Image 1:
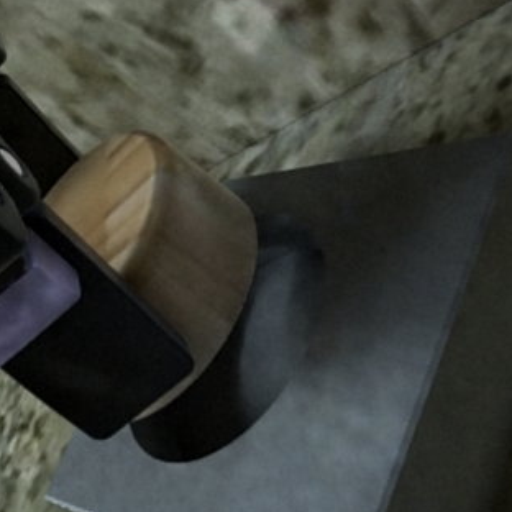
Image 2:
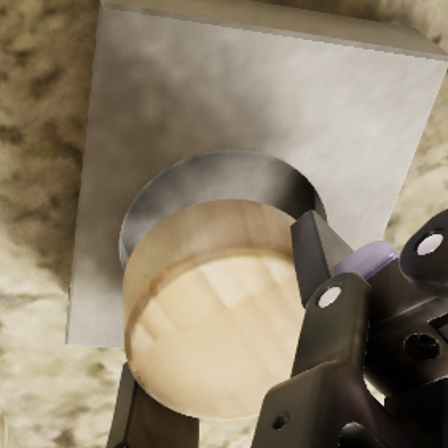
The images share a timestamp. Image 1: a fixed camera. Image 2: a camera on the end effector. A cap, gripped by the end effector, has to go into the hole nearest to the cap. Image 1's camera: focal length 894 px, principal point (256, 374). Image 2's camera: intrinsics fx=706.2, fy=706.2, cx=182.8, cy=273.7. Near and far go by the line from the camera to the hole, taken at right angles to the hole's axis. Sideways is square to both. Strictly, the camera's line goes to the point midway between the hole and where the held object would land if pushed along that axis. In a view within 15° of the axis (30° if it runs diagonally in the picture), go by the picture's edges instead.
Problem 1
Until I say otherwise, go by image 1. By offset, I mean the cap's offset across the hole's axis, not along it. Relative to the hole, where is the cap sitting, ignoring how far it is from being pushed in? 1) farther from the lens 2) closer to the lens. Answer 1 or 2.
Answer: 1
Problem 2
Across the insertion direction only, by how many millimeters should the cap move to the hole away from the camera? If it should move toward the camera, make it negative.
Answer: -5 mm
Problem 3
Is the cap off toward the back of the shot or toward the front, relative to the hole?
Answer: Toward the back
